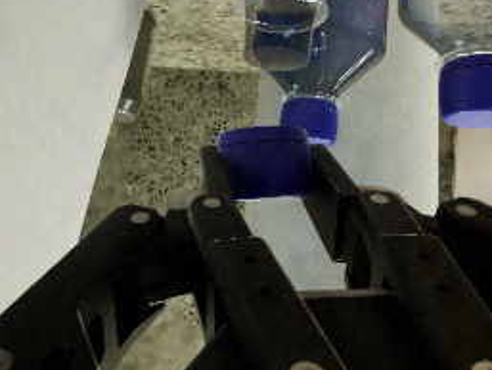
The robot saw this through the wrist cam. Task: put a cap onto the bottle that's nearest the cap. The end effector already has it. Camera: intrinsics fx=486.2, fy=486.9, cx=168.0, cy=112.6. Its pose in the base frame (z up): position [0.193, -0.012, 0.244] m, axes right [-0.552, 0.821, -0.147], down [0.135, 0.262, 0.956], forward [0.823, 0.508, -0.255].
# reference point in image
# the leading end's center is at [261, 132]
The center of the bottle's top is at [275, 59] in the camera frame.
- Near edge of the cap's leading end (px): [262, 125]
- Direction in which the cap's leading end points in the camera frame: [-0.04, -0.98, 0.19]
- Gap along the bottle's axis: 28 mm
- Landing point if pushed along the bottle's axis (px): [269, 55]
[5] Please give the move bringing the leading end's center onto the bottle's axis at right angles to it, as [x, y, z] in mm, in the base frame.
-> [1.0, 4.3, 0.0]
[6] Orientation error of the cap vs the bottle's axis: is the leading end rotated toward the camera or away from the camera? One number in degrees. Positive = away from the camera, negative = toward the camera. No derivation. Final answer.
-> -6
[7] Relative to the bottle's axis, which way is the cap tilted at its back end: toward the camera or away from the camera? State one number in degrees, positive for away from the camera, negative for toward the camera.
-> 6
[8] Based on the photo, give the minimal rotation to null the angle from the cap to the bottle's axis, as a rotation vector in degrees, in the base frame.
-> [11, 3, 0]
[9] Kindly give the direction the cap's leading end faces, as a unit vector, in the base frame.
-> [0.05, -0.19, -0.98]
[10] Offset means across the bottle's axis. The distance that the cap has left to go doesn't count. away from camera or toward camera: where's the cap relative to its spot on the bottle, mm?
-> toward camera, 4 mm
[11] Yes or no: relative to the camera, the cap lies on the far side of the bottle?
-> No
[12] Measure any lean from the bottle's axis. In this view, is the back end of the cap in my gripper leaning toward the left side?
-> No
